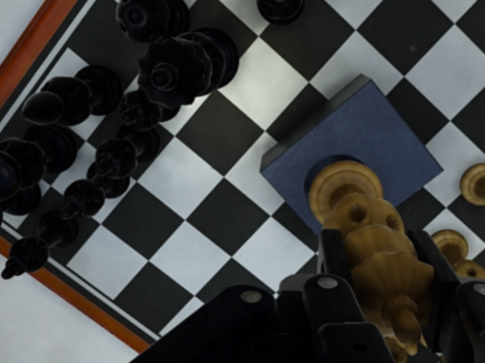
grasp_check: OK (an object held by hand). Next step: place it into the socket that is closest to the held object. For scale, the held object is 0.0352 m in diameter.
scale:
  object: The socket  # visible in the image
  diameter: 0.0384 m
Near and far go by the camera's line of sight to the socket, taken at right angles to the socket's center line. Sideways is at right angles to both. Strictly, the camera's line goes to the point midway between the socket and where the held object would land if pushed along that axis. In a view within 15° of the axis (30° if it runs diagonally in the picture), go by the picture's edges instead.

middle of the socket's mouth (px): (338, 188)
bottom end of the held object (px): (345, 195)
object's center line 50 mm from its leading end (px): (360, 234)
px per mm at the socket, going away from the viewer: 1.7
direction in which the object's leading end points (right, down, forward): [0.03, -0.26, 0.96]
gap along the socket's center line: 33 mm
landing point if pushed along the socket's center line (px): (337, 176)

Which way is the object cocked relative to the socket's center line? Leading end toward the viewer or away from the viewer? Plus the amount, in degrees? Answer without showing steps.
away, 1.2°

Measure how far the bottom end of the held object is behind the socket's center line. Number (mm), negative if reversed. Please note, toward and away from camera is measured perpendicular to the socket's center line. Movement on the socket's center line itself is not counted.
-7

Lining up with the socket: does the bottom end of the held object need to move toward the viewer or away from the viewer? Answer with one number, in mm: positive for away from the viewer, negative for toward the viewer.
7
